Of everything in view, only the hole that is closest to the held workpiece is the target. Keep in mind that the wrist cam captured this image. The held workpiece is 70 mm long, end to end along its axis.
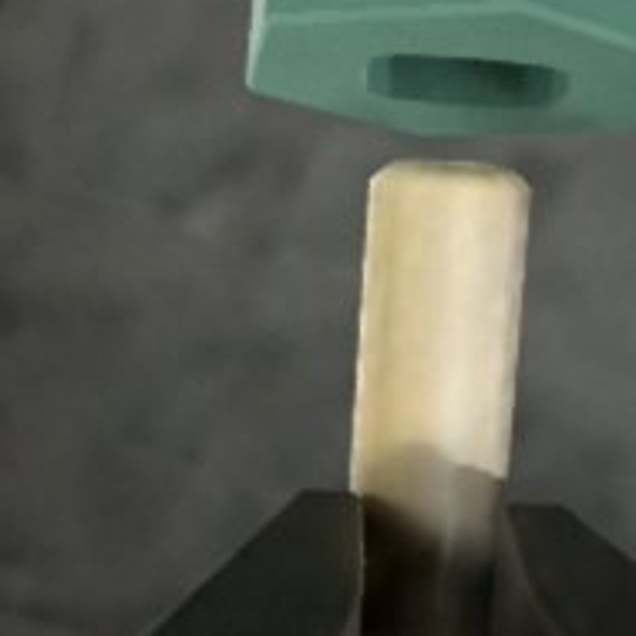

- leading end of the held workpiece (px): [451, 164]
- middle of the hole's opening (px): [464, 83]
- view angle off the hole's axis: 75°
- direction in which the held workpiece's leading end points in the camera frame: [0.06, -0.99, -0.16]
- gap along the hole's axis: 3.9 mm
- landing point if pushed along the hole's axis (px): [456, 108]
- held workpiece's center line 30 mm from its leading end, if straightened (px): [418, 616]

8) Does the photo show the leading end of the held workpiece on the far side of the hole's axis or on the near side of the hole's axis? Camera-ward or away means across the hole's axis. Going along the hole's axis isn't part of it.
far side

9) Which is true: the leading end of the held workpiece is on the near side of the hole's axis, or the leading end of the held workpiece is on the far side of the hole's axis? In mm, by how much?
far side, 6.4 mm

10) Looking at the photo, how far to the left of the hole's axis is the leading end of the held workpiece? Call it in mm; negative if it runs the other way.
0.4

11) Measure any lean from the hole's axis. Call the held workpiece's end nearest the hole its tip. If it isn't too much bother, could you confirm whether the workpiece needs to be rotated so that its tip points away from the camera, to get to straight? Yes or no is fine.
Yes

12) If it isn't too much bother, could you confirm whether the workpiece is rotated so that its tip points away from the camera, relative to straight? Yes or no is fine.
No

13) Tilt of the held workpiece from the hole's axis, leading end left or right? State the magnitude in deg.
0°
